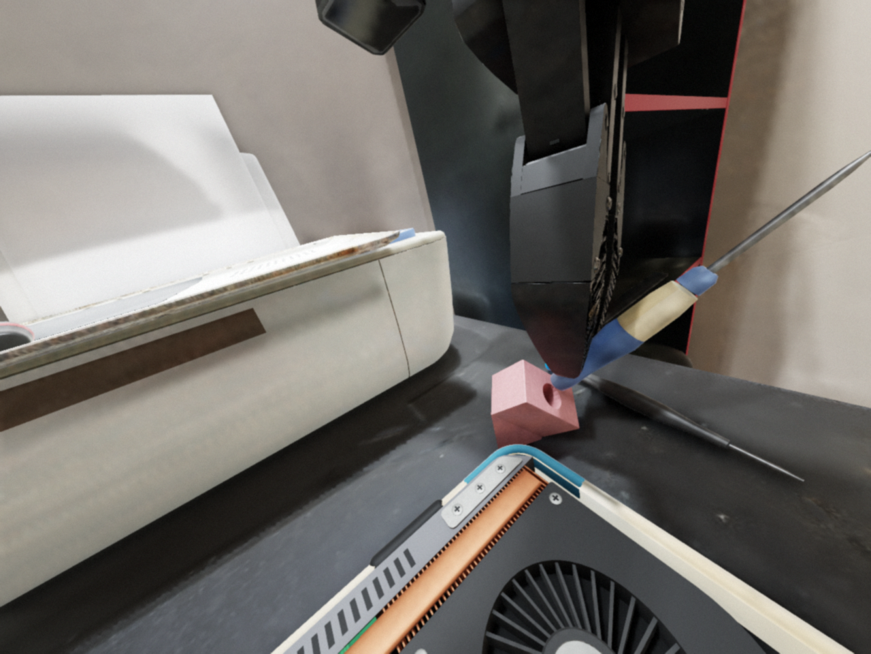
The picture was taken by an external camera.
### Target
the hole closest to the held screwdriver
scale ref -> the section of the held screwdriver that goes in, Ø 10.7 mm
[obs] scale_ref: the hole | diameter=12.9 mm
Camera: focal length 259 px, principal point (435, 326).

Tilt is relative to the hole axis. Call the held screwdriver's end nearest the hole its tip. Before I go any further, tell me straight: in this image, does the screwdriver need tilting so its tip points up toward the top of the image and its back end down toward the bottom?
Yes
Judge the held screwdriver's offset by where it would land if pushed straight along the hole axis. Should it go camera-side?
Yes.
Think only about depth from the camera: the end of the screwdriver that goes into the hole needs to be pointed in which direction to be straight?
Toward the camera
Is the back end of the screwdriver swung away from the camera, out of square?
No
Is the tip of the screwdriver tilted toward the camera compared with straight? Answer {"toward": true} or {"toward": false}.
{"toward": false}
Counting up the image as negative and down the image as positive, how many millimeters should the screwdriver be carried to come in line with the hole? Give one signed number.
+4.4 mm
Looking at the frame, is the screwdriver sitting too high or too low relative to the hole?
Too high
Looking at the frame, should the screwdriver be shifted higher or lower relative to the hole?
Lower
